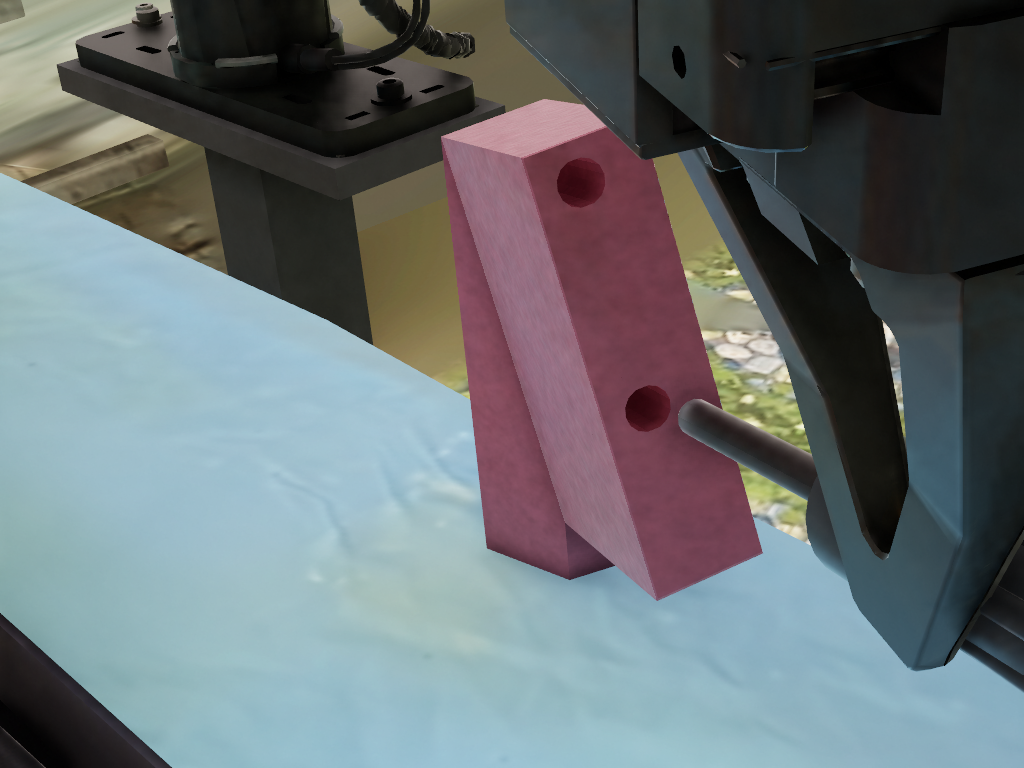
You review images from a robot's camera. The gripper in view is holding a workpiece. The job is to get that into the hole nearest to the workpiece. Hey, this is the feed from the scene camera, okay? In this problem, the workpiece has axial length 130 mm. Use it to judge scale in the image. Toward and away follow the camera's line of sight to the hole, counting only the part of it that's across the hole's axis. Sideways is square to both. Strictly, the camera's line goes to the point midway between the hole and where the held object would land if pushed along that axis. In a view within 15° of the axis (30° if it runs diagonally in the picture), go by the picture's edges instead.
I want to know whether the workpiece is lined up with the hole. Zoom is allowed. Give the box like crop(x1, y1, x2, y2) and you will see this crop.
crop(560, 270, 780, 490)
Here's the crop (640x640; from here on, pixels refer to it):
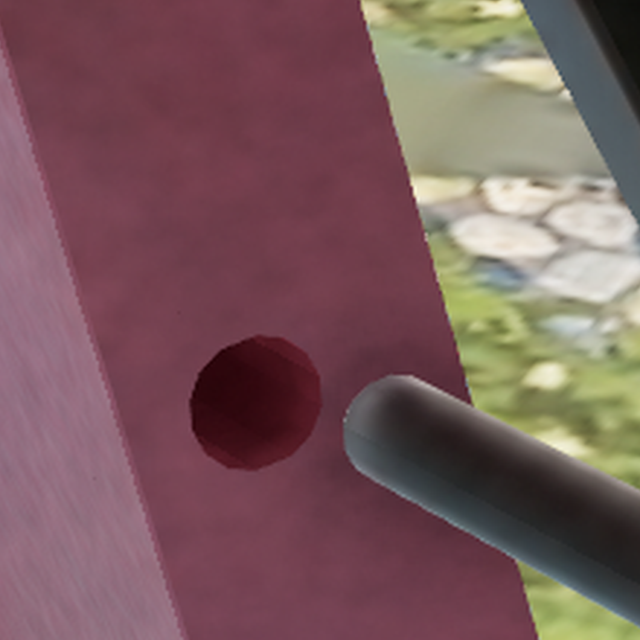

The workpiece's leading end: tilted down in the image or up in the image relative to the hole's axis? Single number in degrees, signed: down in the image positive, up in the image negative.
0

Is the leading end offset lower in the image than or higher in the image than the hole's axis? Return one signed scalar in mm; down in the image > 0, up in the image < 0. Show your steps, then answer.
Leading end at [382, 422], hole at [256, 403]
Gap along the axis ≈ 17.0 mm
Pushed straight in, it lands at [265, 357]
Its miss has a component of 44.7 px up in the image
Scale that way ≈ 16.37 px/mm
Offset = 44.7 / 16.37 = 2.7 mm
Answer: -2.7

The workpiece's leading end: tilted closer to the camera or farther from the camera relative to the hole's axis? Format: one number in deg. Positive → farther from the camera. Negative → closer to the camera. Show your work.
If it were straight, the workpiece would be seen about 28° from end-on
It's seen about 30° from end-on
Its rear end leans 30 - 28 = 2° farther from the camera, so its leading end points closer to the camera
Answer: -2

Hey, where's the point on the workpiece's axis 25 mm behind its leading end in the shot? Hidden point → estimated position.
[587, 537]

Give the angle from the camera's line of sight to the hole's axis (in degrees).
27°

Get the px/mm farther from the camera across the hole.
14.6

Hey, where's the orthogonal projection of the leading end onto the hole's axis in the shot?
[371, 470]
